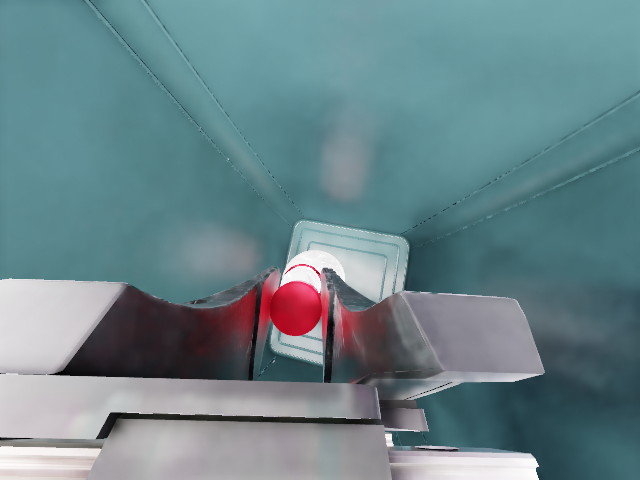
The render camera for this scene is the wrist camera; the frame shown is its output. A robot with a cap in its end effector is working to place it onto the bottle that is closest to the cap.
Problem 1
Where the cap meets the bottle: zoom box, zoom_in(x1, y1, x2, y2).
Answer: zoom_in(240, 240, 380, 380)
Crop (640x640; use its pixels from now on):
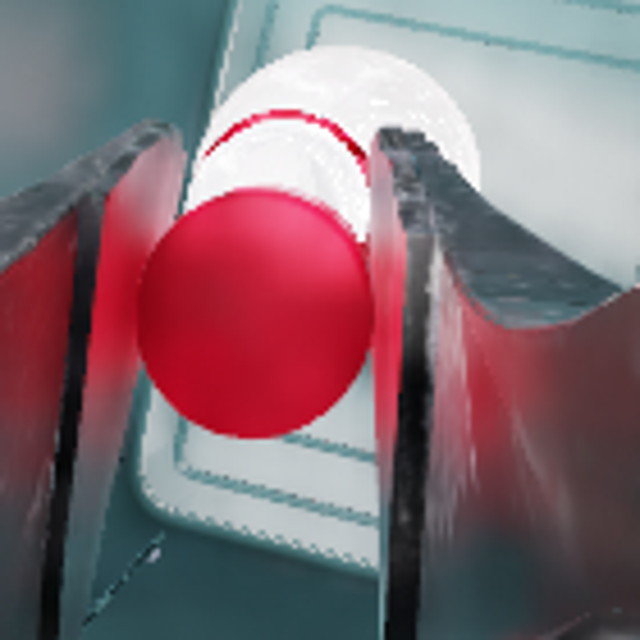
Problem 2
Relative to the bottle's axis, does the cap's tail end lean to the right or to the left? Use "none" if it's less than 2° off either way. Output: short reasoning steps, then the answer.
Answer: Leading end at x=264, y=297
10 mm back along its center line: x=256, y=308
If it were straight, that would be at x=247, y=310
The difference has a component of 9.3 px to the right
At about 7.49 px/mm, that's 9.3 / 7.49 = 1.2 mm
Its tail end leans asin(1.2 / 10) = 7° that way, so its leading end points to the left
Final answer: right
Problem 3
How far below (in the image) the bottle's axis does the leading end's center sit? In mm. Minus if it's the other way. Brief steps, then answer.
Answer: Leading end at x=264, y=297, bottle at x=265, y=214
Gap along the axis ≈ 3.8 mm
Pushed straight on, it lands at x=269, y=292
Its miss has a component of 77.8 px toward the bottom of the picture
Scale that way ≈ 7.02 px/mm
Offset = 77.8 / 7.02 = 11.1 mm
Final answer: +11.1
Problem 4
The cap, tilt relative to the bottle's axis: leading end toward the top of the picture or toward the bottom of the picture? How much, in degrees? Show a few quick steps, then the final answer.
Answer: Leading end at x=264, y=297
10 mm back along its center line: x=256, y=308
If it were straight, that would be at x=247, y=310
The difference has a component of 1.8 px toward the top of the picture
At about 7.93 px/mm, that's 1.8 / 7.93 = 0.2 mm
Its tail end leans asin(0.2 / 10) = 1° that way, so its leading end points toward the bottom of the picture
Final answer: down, 1°
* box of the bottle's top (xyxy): [184, 130, 347, 301]
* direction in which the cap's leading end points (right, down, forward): [-0.01, 0.17, 0.99]
